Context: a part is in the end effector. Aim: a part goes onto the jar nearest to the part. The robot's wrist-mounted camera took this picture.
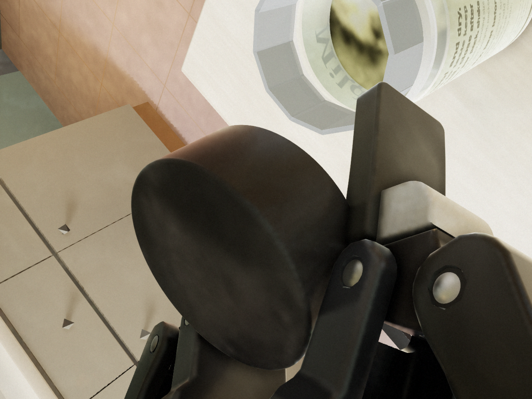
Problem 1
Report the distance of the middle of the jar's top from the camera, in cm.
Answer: 12.3 cm
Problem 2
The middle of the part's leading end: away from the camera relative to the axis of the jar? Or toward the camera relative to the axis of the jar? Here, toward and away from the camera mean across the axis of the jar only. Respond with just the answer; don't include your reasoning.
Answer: Away
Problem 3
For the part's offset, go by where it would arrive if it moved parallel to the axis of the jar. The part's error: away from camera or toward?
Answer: Away from the camera.
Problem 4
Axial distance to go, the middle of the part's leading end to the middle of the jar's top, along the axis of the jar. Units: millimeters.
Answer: 31 mm
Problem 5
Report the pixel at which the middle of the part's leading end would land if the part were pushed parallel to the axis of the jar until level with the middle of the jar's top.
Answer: [347, 173]
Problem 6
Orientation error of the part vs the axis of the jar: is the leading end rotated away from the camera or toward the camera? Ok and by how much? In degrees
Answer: Away, 1°
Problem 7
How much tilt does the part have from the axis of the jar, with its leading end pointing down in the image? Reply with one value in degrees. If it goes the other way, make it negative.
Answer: -2
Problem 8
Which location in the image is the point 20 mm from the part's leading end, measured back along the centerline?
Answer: [207, 273]
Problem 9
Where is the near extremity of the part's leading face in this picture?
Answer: [350, 200]
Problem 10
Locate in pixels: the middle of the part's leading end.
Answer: [270, 225]
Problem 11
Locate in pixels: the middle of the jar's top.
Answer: [315, 53]
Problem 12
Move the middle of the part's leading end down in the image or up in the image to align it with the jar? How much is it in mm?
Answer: Up, 31 mm
